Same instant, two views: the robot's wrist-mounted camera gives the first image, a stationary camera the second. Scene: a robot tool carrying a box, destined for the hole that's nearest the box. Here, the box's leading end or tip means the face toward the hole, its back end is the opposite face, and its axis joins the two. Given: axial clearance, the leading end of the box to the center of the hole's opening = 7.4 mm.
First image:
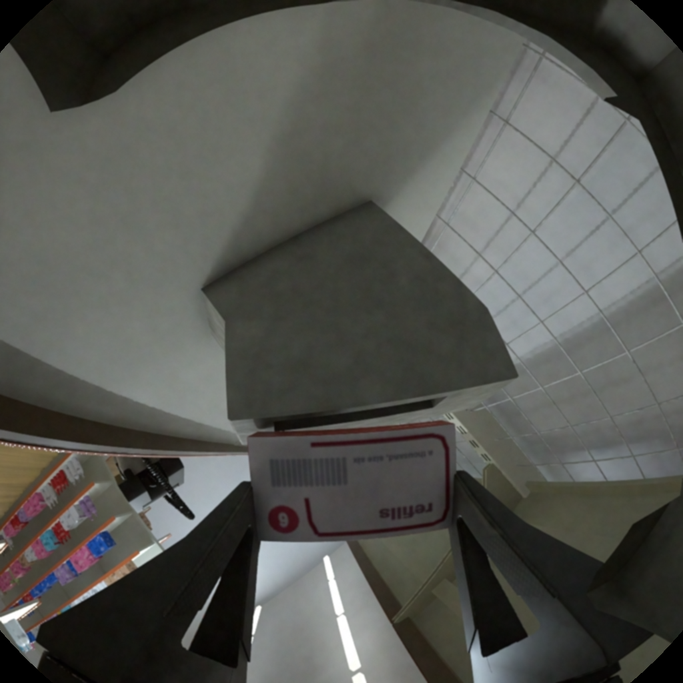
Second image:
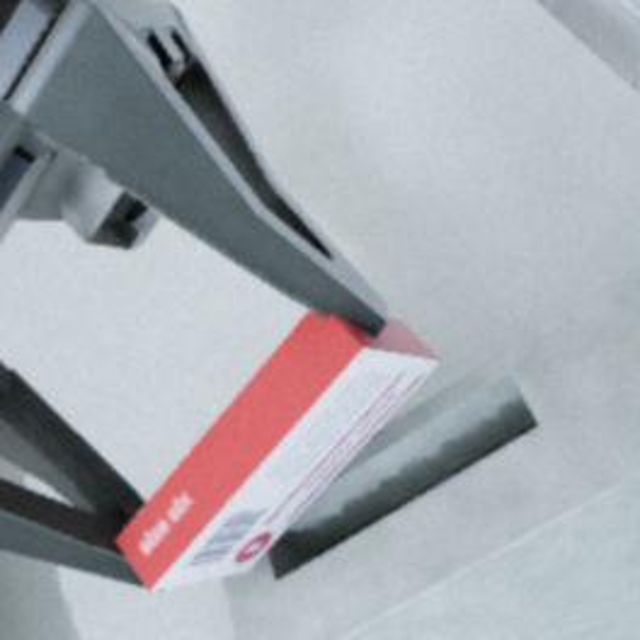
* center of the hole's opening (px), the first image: (364, 415)
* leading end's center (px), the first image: (351, 430)
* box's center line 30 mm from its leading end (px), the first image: (356, 515)
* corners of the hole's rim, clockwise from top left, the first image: (273, 421), (448, 395), (433, 407), (274, 431)
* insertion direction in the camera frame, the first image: [-0.20, -0.85, 0.48]
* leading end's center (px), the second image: (321, 449)
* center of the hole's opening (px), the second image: (388, 480)
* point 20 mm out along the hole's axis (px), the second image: (336, 448)
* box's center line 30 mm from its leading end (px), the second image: (248, 450)
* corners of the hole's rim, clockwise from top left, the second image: (260, 527), (509, 372), (538, 425), (276, 581)
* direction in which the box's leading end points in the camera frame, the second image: [0.57, 0.12, 0.81]
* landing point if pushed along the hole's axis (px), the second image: (339, 460)
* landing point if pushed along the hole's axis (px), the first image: (346, 409)

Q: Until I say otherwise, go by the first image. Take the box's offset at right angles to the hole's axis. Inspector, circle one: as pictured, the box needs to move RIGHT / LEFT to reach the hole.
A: Right

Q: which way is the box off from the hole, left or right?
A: left

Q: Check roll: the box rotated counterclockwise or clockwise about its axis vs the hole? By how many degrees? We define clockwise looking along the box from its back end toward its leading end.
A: counterclockwise, 13°

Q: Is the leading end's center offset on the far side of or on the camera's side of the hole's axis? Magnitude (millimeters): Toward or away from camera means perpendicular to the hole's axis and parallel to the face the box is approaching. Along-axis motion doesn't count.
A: camera's side, 13 mm

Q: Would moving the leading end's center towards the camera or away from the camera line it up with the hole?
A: away

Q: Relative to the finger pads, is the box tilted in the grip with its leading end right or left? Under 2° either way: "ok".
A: ok

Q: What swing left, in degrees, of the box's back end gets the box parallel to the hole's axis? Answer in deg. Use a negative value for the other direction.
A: -9

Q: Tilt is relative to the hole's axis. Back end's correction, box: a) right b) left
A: a

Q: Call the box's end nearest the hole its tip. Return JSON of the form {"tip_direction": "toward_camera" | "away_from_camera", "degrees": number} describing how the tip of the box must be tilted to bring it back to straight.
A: {"tip_direction": "away_from_camera", "degrees": 19}

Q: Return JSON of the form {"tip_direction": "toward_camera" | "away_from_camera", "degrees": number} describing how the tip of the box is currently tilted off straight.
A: {"tip_direction": "toward_camera", "degrees": 19}
